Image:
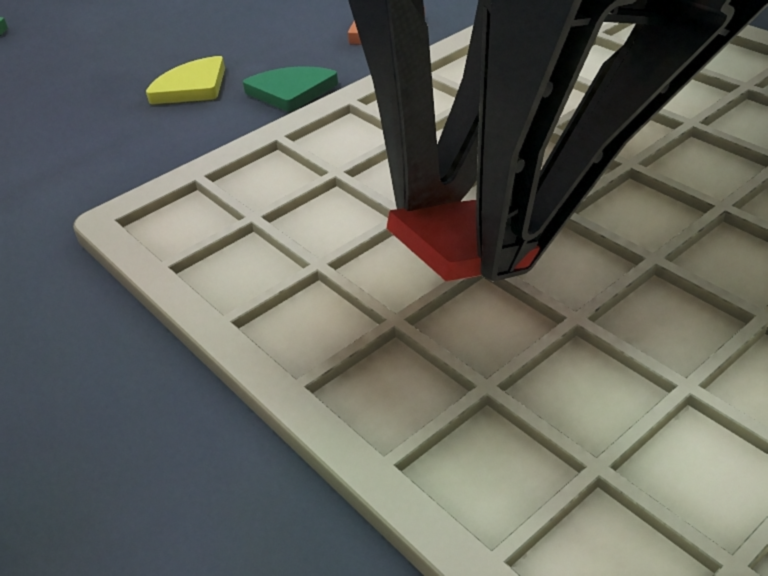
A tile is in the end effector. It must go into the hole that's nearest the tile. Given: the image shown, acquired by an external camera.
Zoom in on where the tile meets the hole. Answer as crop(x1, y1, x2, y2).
crop(260, 120, 570, 430)
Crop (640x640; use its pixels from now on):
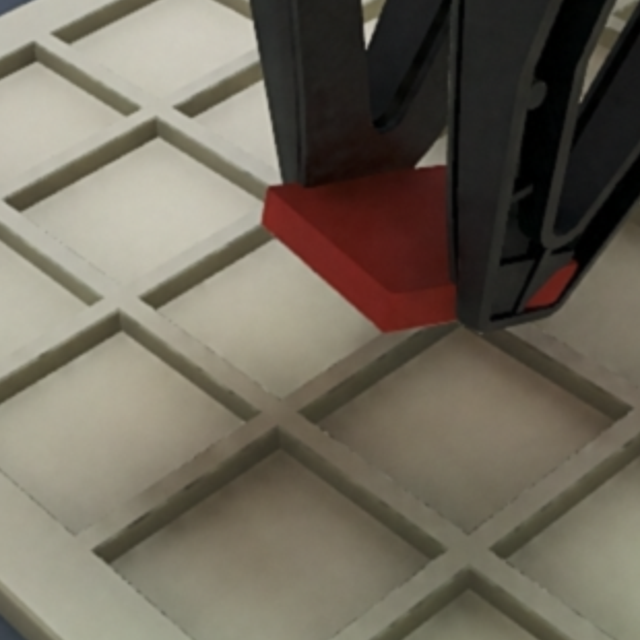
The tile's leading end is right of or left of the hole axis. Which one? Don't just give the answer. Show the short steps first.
Bottom at (412, 263), hole at (464, 410)
Gap along the axis ≈ 16.3 mm
Pushed straight in, it lands at (415, 372)
Its miss has a component of 48.1 px left
Scale that way ≈ 8.79 px/mm
Offset = 48.1 / 8.79 = 5.5 mm
Final answer: Left
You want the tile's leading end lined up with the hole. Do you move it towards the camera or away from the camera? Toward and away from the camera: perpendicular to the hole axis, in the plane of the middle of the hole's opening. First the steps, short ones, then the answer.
Bottom at (412, 263), hole at (464, 410)
Gap along the axis ≈ 16.3 mm
Pushed straight in, it lands at (415, 372)
Its miss has a component of 38.4 px away from the camera
Scale that way ≈ 5.96 px/mm
Offset = 38.4 / 5.96 = 6.4 mm
Final answer: Towards
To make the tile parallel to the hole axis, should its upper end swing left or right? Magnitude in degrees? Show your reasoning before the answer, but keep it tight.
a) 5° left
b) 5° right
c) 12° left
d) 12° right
Bottom at (412, 263)
10 mm back along its center line: (430, 181)
If it were straight, that would be at (410, 189)
The difference has a component of 20.0 px right
At about 9.42 px/mm, that's 20.0 / 9.42 = 2.1 mm
Its upper end leans asin(2.1 / 10) = 12° that way, so its bottom points left
Final answer: c
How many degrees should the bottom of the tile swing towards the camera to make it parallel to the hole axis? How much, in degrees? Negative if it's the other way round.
-12
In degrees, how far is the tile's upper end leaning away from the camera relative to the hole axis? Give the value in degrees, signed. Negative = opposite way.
+12
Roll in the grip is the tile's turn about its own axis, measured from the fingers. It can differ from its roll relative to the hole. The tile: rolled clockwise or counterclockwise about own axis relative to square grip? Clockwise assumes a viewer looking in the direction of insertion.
Clockwise
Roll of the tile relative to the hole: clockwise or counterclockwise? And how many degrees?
Clockwise, 11°
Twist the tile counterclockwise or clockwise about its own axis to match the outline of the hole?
Counterclockwise
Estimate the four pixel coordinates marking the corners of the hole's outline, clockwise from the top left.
(298, 412), (461, 303), (633, 408), (467, 533)
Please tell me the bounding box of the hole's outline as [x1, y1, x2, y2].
[298, 303, 633, 533]
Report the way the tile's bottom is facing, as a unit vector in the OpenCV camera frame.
[-0.15, 0.85, 0.50]
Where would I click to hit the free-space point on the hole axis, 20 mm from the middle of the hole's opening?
(463, 273)
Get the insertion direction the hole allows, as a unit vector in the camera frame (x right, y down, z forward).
[0.08, 0.75, 0.66]
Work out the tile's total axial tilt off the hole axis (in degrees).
17°
